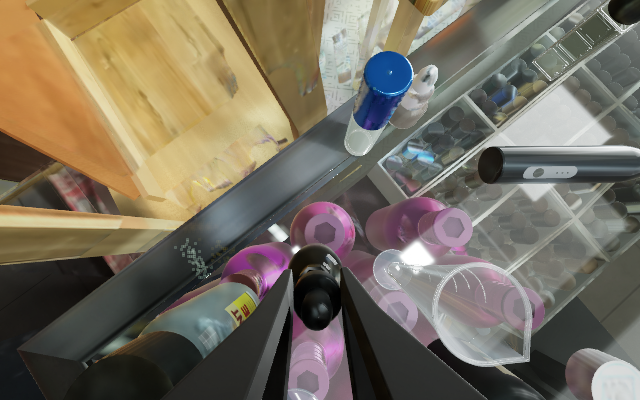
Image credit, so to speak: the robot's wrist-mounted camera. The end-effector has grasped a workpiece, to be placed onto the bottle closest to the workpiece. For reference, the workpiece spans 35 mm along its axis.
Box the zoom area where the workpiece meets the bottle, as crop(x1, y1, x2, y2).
crop(260, 220, 360, 320)
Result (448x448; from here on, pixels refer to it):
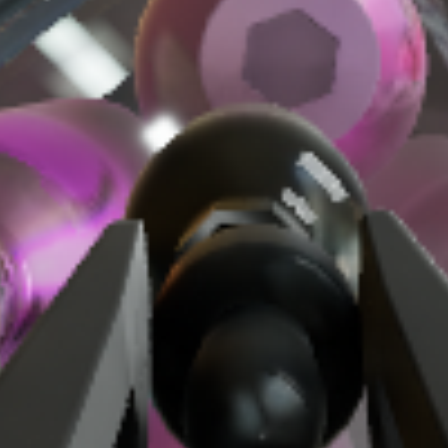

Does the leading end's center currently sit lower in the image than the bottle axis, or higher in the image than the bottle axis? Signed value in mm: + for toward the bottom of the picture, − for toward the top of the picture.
+3.2

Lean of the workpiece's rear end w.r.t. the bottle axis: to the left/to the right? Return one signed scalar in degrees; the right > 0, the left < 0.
0

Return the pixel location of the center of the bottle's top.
[244, 281]

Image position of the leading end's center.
[257, 327]

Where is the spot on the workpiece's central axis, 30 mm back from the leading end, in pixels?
[253, 419]

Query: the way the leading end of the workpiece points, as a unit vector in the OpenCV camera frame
[0.00, 0.13, 0.99]

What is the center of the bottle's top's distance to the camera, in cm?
13.5 cm

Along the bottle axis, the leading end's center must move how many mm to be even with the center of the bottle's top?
Unclear when looking along the axis: probably 2 to 17 mm. A look from the side would help.

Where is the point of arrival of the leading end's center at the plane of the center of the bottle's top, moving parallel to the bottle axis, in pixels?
[257, 310]
